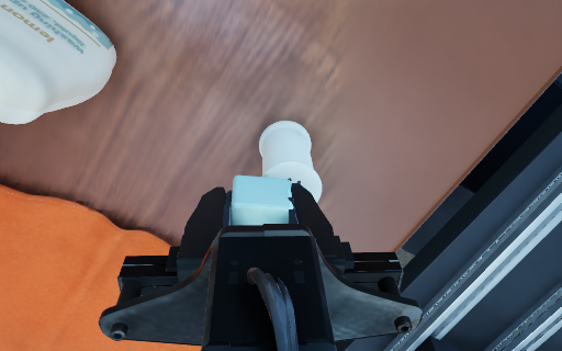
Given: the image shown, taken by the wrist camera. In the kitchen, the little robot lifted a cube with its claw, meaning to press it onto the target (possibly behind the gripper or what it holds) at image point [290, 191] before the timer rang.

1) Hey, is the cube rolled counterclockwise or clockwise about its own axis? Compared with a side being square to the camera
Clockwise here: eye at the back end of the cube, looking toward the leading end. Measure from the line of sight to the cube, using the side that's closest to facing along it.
Clockwise

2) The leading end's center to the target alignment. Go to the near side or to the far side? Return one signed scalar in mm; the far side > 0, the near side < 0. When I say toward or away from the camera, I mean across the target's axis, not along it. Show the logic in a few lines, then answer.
Leading end at [259, 199], target at [290, 191]
Gap along the axis ≈ 6.7 mm
Pushed straight on, it lands at [259, 191]
Its miss has a component of 1.2 px to the near side
Scale that way ≈ 1.85 px/mm
Offset = 1.2 / 1.85 = 0.6 mm
Answer: 0.6

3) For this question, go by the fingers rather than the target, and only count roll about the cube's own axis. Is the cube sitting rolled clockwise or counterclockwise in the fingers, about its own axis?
Clockwise

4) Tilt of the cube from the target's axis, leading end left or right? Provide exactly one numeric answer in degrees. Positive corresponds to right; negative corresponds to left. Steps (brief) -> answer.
Leading end at [259, 199]
10 mm back along its center line: [260, 212]
If it were straight, that would be at [259, 212]
The difference has a component of 0.4 px right
At about 2.35 px/mm, that's 0.4 / 2.35 = 0.2 mm
Its back end leans asin(0.2 / 10) = 1° that way, so its leading end points left
Answer: -1
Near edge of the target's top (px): [289, 162]
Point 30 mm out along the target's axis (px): [294, 230]
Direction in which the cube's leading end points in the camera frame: [-0.06, -0.49, 0.87]
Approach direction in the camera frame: [-0.04, -0.50, 0.87]
